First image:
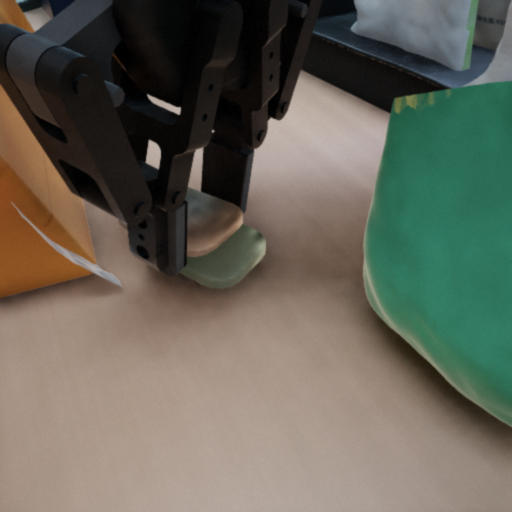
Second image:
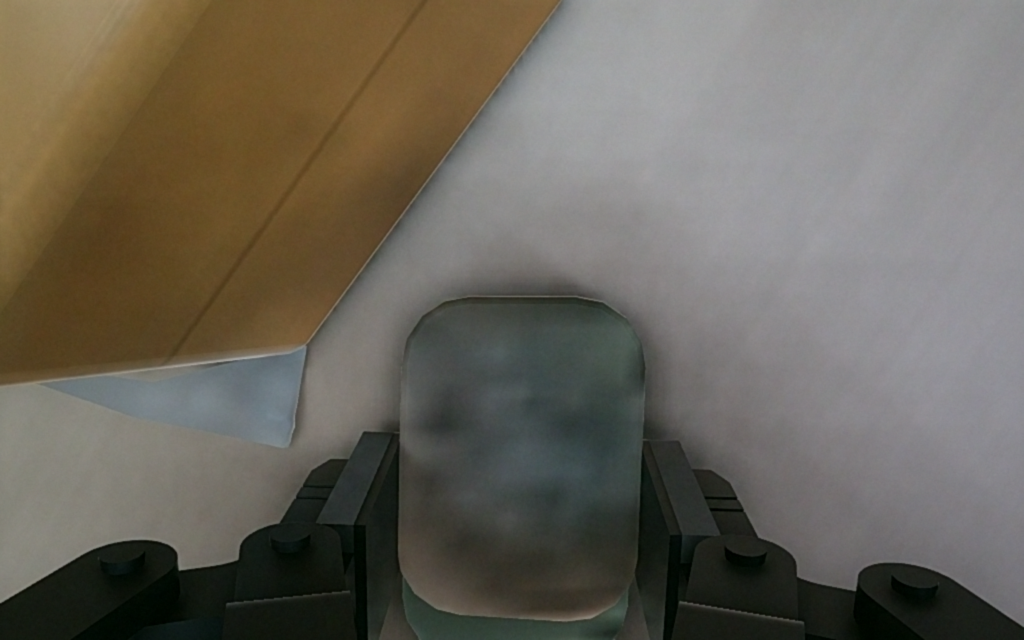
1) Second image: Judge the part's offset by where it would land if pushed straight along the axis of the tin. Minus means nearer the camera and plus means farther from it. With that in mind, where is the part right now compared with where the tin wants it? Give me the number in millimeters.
-12.8 mm

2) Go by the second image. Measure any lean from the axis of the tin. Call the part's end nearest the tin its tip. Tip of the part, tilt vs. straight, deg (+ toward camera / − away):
-3°
